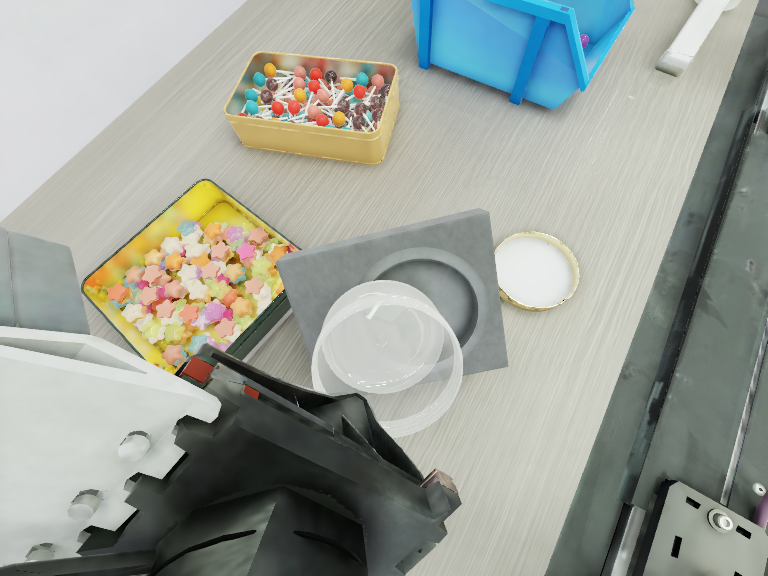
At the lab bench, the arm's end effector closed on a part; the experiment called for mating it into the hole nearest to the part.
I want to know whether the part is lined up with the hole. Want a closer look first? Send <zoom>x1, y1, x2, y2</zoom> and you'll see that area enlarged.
<zoom>180, 110, 550, 480</zoom>
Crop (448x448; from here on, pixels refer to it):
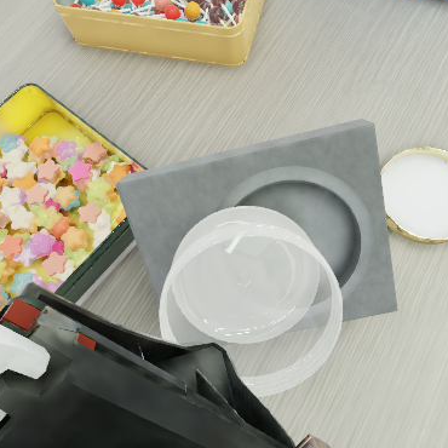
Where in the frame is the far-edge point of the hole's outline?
(296, 309)
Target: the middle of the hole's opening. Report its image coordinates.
(290, 248)
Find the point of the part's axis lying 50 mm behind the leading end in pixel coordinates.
(252, 318)
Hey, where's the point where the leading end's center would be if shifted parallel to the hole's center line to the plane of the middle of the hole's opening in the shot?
(245, 265)
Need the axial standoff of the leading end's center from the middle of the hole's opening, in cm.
0.97 cm
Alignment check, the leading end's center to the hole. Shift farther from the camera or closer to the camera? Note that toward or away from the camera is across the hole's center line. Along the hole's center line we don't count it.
Closer
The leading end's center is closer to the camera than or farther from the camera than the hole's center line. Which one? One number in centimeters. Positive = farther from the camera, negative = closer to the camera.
+0.70
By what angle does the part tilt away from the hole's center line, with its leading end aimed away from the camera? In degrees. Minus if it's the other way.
+4
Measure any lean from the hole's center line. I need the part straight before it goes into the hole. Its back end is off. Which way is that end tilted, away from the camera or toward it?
Toward the camera.
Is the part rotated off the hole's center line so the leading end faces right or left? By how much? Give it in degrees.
Left, 4°
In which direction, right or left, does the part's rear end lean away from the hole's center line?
Right
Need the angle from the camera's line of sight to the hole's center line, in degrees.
25°
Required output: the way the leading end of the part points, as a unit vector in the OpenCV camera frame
[-0.07, -0.27, 0.96]
